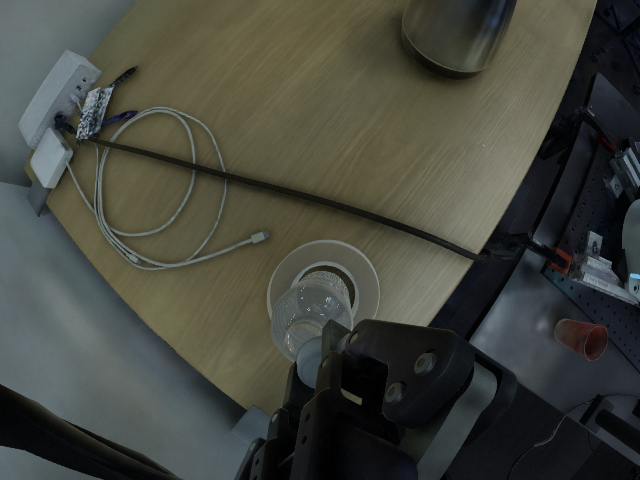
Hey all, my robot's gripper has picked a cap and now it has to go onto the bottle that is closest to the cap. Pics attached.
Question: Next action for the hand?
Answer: Swing the cap's rear end 9° left and 14° to the near side, pivoting on its leading end. Move the cap 12.6 mm left and 4.2 mm to the far side. Then slide it straight on.
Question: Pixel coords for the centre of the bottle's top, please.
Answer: (304, 343)
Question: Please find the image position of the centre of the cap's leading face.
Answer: (323, 357)
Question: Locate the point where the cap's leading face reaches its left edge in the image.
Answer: (296, 352)
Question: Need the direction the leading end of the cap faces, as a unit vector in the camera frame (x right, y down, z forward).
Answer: [-0.03, -0.25, 0.97]
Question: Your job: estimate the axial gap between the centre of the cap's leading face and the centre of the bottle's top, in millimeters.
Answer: 26.8 mm
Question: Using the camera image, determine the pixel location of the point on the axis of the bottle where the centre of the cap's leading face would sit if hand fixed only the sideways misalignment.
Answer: (298, 358)
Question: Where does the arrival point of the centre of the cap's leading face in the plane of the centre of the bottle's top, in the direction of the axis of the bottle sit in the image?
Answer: (325, 342)
